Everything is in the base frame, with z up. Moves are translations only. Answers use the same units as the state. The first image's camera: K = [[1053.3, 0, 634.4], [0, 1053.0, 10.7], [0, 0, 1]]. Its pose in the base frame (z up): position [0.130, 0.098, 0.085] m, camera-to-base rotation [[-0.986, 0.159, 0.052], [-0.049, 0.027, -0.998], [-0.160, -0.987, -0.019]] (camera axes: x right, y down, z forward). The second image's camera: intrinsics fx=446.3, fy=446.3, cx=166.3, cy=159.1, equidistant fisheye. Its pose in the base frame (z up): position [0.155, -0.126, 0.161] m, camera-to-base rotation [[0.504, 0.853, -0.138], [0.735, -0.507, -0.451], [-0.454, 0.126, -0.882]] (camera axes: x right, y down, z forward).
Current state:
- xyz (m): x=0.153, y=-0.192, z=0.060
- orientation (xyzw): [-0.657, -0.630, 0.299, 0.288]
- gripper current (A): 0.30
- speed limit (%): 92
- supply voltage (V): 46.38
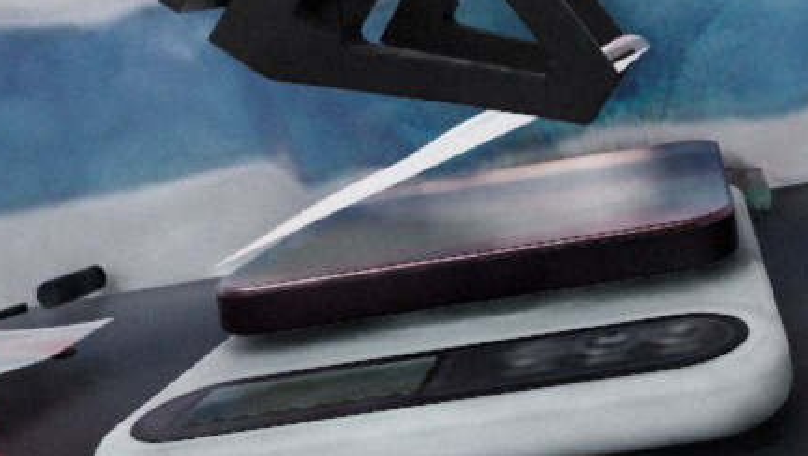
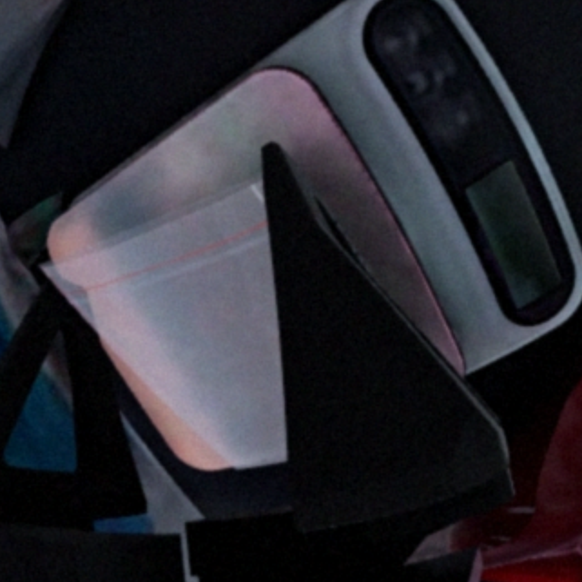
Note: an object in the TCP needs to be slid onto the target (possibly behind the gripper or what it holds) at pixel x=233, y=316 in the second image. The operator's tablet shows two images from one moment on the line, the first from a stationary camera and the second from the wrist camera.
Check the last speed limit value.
92%
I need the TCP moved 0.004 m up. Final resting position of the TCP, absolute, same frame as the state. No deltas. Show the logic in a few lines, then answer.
Now at x=0.153, y=-0.192, z=0.060
Move by x=0.000, y=0.000, z=0.004
x: 0.153 + 0.000 = 0.153
y: -0.192 + 0.000 = -0.192
z: 0.060 + 0.004 = 0.064
Final answer: x=0.153, y=-0.192, z=0.064
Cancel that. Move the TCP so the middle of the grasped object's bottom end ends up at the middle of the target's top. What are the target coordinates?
x=0.144, y=-0.200, z=0.041
